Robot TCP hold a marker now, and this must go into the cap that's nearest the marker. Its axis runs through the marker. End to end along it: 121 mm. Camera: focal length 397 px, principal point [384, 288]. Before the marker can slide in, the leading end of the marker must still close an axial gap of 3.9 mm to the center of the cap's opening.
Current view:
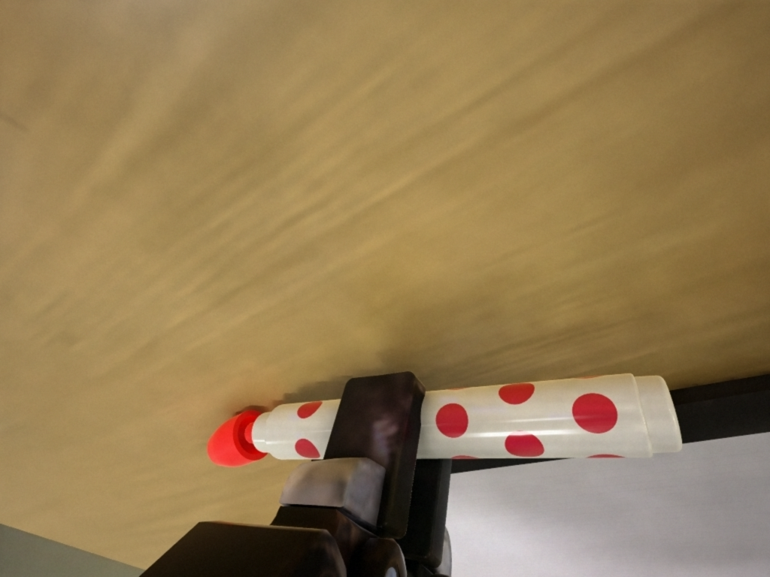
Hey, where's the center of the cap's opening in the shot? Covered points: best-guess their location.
[253, 434]
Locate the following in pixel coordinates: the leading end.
[250, 432]
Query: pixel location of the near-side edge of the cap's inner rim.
[238, 441]
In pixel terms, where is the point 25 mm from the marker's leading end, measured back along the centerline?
[306, 430]
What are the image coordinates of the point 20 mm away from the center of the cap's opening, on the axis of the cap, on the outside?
[292, 418]
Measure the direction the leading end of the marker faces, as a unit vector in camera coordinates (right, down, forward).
[-0.87, 0.20, 0.46]
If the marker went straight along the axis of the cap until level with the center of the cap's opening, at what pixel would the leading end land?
[242, 435]
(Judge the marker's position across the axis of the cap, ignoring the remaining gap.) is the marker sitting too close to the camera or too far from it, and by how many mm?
too close to the camera, 4.6 mm
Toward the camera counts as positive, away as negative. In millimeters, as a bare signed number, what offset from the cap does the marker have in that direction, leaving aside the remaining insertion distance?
4.6
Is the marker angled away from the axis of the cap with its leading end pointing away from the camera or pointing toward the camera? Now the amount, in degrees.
1 degree toward
